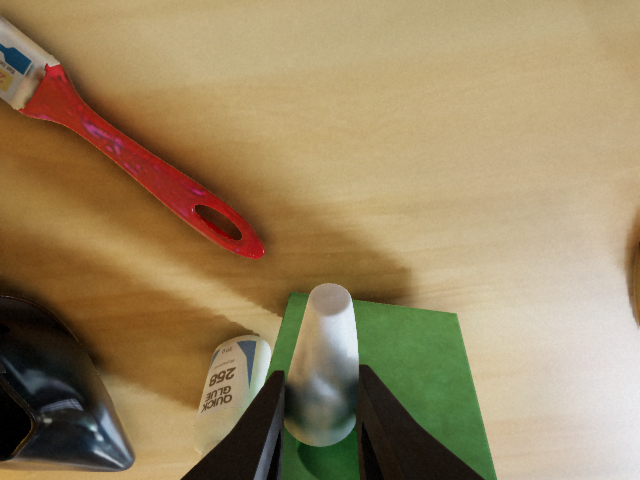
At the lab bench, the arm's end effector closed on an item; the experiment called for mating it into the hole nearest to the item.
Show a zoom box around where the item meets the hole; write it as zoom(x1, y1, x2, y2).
zoom(100, 100, 480, 480)
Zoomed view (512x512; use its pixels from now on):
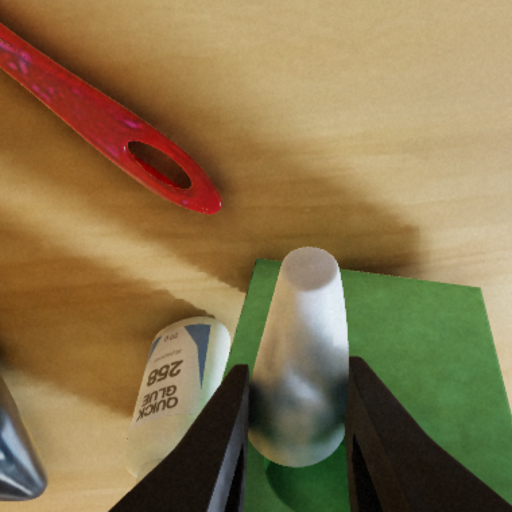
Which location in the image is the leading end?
[295, 416]
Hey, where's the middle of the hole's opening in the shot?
[323, 459]
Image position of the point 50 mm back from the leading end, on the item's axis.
[308, 291]
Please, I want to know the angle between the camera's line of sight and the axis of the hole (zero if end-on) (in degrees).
30°
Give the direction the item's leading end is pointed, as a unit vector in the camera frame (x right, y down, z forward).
[-0.04, 0.71, 0.71]
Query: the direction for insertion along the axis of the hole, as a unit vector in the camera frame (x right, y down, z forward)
[-0.06, 0.83, 0.55]
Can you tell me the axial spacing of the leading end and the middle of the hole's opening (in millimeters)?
17.2 mm
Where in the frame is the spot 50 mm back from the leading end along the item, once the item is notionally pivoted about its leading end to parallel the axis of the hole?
[313, 247]
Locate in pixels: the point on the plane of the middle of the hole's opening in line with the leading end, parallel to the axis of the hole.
[290, 457]
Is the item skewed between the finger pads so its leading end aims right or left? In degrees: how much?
left, 1°
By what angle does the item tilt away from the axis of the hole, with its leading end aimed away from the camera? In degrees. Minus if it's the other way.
+11
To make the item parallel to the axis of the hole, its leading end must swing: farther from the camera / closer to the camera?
closer
